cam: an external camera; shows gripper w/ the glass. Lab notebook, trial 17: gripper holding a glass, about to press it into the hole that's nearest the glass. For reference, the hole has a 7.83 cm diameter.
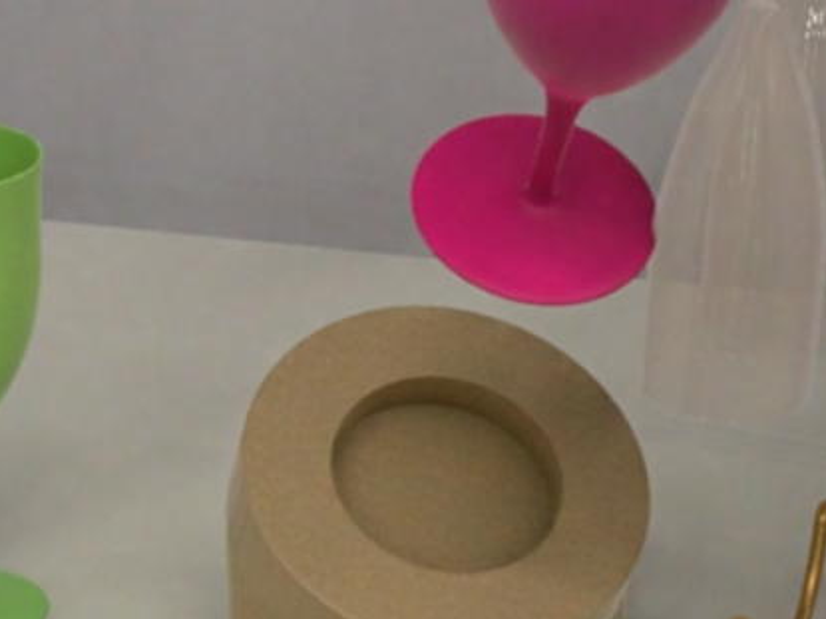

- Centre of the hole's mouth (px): (447, 473)
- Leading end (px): (534, 210)
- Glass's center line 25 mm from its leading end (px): (549, 155)
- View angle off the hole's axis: 36.2°
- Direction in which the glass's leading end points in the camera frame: [-0.13, 0.59, 0.79]
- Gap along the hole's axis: 142.4 mm
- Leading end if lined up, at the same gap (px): (541, 210)
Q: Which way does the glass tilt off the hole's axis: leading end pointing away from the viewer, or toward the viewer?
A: Toward
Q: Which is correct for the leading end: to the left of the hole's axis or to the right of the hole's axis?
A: Left
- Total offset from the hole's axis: 2.1 mm
